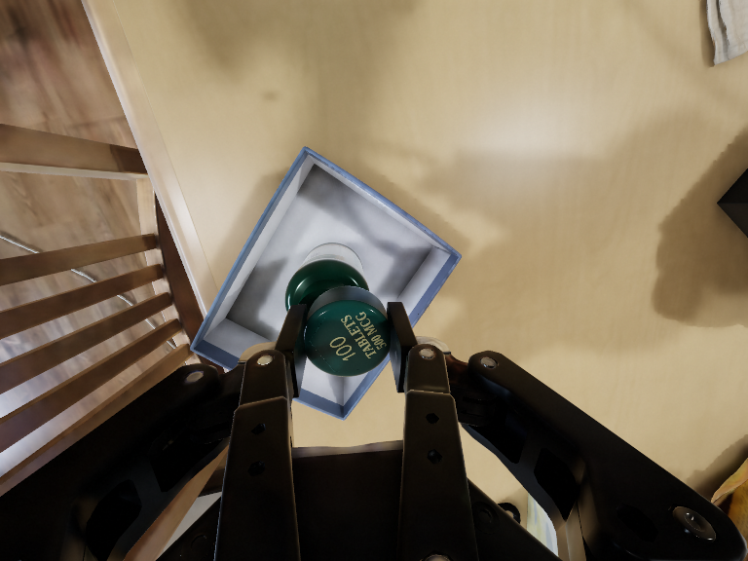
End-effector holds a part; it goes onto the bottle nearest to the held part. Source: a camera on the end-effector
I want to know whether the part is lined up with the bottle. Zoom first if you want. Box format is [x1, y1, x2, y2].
[260, 260, 440, 440]
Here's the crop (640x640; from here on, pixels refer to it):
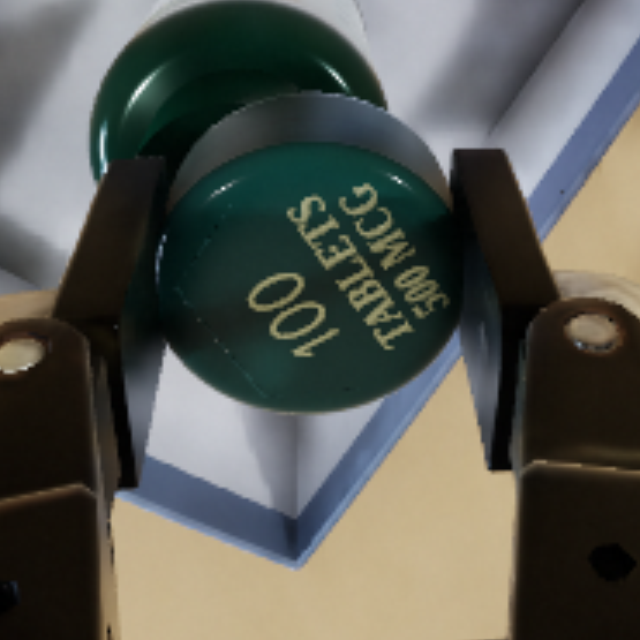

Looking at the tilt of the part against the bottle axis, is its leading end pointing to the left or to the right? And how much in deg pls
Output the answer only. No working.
1° right

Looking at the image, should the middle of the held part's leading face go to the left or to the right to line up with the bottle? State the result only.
left

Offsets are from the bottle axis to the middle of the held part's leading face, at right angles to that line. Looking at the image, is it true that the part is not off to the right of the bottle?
No

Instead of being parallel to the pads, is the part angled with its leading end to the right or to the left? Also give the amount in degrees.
0°

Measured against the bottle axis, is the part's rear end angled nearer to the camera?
no

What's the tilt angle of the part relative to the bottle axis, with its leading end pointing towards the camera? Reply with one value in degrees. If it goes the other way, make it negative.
7
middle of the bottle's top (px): [233, 207]
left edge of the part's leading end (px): [167, 214]
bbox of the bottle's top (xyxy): [122, 105, 341, 306]
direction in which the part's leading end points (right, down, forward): [-0.08, -0.37, 0.92]
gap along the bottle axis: 5 mm
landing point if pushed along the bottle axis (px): [311, 207]
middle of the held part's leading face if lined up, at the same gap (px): [231, 221]
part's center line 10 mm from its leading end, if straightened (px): [312, 251]
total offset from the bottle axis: 11 mm
